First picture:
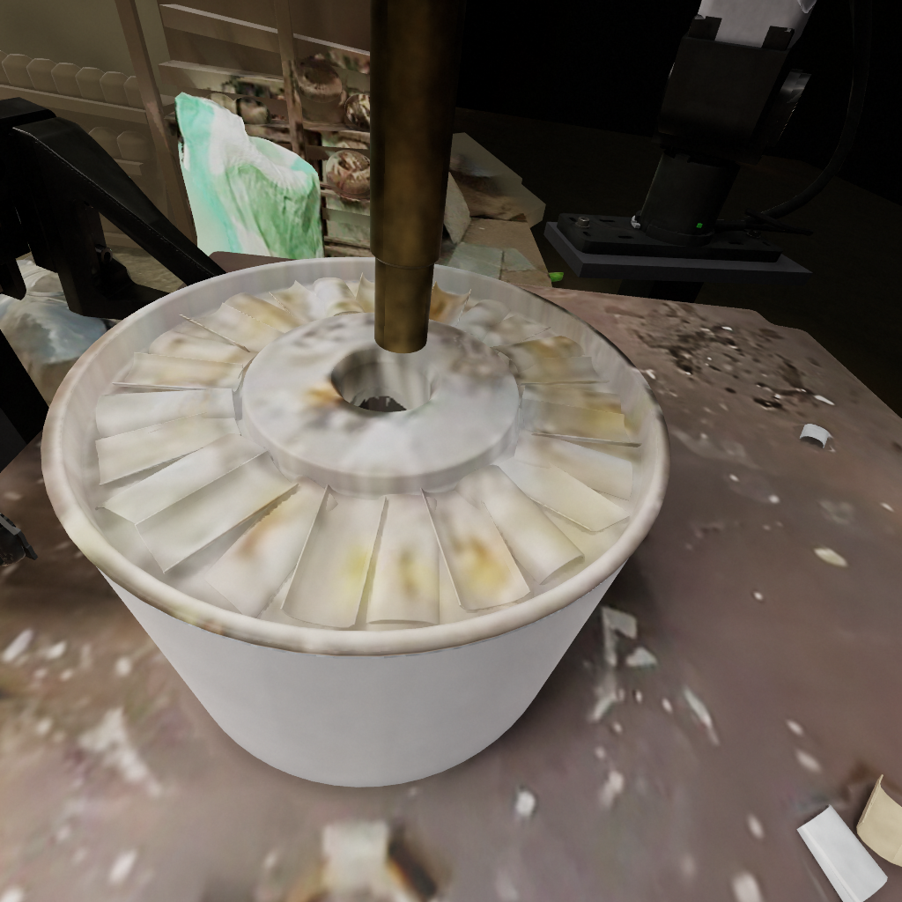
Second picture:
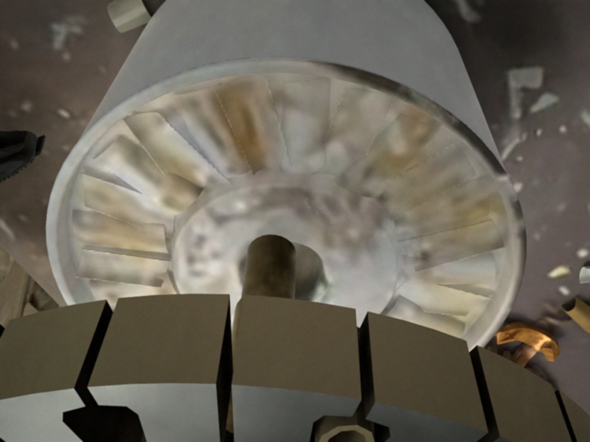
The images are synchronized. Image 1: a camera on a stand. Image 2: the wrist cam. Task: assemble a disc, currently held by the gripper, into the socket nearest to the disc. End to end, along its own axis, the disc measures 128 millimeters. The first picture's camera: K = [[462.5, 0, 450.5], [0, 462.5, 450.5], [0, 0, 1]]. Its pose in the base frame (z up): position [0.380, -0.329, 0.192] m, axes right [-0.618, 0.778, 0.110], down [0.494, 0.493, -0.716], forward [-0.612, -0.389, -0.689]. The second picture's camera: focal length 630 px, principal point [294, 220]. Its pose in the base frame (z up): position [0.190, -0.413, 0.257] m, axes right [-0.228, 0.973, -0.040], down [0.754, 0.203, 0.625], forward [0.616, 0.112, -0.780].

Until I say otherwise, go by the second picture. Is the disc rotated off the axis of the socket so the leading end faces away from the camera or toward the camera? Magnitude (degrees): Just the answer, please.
0°

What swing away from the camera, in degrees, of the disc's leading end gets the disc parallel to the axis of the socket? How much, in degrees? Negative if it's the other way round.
0

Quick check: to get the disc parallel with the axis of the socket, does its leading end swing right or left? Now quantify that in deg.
right, 1°

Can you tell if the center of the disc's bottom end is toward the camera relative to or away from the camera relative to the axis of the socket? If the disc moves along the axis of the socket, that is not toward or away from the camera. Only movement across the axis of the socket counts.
toward

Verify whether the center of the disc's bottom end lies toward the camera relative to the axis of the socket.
yes

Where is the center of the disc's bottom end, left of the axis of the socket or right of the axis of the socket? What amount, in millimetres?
left, 4 mm

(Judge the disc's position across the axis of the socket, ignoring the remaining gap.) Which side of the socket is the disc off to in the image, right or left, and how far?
Left, 4 mm
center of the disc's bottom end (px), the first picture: [400, 339]
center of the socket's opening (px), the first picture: [386, 376]
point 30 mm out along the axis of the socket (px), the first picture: [388, 249]
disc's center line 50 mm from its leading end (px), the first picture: [413, 93]
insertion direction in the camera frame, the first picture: [-0.11, 0.72, 0.69]
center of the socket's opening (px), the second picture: [284, 276]
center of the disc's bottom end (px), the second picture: [272, 252]
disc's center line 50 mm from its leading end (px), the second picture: [257, 412]
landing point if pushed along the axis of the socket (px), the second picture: [272, 244]
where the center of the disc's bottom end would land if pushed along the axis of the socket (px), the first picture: [400, 351]
